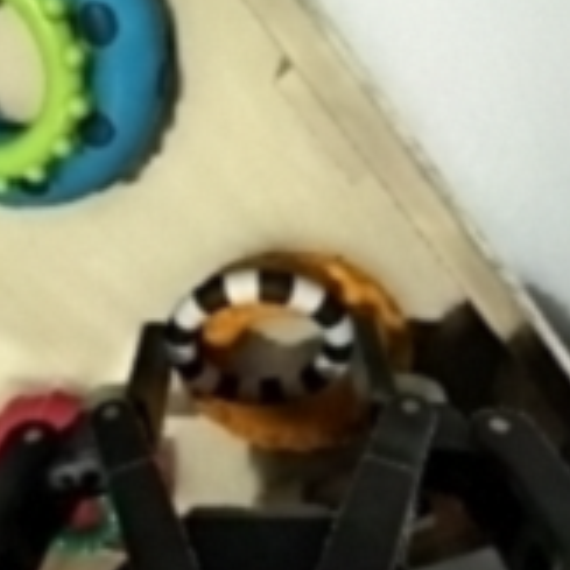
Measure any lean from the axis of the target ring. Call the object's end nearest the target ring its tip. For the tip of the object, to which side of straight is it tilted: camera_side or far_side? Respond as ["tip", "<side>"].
["tip", "camera_side"]

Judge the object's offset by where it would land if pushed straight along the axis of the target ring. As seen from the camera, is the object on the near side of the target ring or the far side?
near

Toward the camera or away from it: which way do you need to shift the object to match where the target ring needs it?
Away

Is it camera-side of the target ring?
Yes.

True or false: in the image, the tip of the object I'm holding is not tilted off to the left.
False

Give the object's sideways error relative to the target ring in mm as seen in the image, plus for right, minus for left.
-11.7 mm
